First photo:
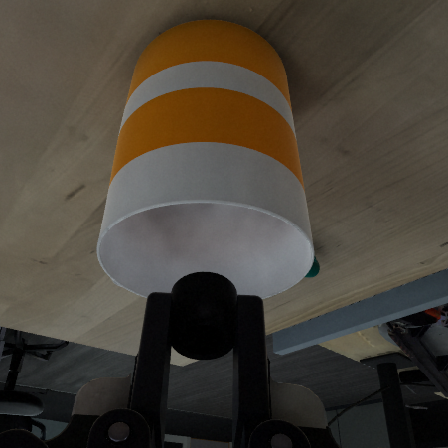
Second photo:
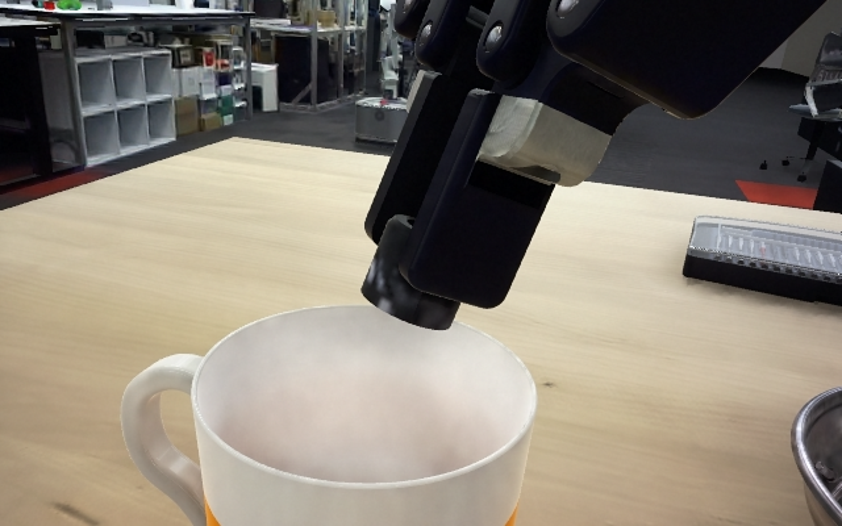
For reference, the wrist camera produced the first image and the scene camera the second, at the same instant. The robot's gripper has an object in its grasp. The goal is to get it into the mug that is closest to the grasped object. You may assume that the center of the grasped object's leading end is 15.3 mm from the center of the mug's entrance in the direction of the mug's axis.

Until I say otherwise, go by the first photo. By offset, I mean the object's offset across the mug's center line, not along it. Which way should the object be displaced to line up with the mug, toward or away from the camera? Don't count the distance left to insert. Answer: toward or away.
away
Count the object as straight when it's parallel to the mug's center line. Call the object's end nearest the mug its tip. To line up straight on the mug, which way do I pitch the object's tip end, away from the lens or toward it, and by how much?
Toward the lens, 20.0°
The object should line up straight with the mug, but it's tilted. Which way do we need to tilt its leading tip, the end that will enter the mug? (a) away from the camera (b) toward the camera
b
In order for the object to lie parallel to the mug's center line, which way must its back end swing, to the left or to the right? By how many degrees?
0.4 deg right
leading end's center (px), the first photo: (204,296)
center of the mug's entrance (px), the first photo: (204,264)
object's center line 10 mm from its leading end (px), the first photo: (203,320)
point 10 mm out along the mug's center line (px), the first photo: (204,290)
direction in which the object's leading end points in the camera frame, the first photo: [0.04, -0.67, 0.74]
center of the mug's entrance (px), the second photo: (368,375)
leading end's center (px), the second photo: (406,306)
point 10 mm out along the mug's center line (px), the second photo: (370,333)
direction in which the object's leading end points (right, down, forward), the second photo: [-0.38, 0.90, 0.21]
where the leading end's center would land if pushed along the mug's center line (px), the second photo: (401,370)
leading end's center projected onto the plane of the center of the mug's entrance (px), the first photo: (204,252)
